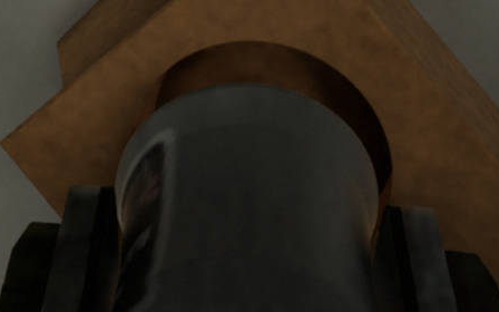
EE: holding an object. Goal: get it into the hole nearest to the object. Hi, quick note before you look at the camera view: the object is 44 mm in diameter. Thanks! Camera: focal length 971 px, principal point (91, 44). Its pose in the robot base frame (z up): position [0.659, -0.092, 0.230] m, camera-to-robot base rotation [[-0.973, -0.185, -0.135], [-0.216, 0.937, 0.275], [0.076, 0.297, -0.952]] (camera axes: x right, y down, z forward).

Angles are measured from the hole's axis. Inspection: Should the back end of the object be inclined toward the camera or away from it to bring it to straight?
The back end should be inclined 5.0° toward the camera.

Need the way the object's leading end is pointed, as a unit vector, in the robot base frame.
[-0.18, -0.17, -0.97]

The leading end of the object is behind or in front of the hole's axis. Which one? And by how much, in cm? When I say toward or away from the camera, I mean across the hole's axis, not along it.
0.23 cm behind

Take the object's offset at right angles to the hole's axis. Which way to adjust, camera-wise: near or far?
Near.

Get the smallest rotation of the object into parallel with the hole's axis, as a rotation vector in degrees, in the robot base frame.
[6, 12, -3]

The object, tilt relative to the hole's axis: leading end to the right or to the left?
left

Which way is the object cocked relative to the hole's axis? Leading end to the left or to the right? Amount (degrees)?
12.8° left

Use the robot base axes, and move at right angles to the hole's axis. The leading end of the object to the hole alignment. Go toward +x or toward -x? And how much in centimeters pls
0.00 cm
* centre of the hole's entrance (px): (254, 167)
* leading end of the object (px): (243, 194)
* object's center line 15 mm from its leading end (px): (243, 247)
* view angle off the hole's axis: 24.0°
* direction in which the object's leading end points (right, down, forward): [0.14, -0.41, 0.90]
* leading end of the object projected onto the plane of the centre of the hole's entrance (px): (251, 179)
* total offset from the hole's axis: 0.23 cm
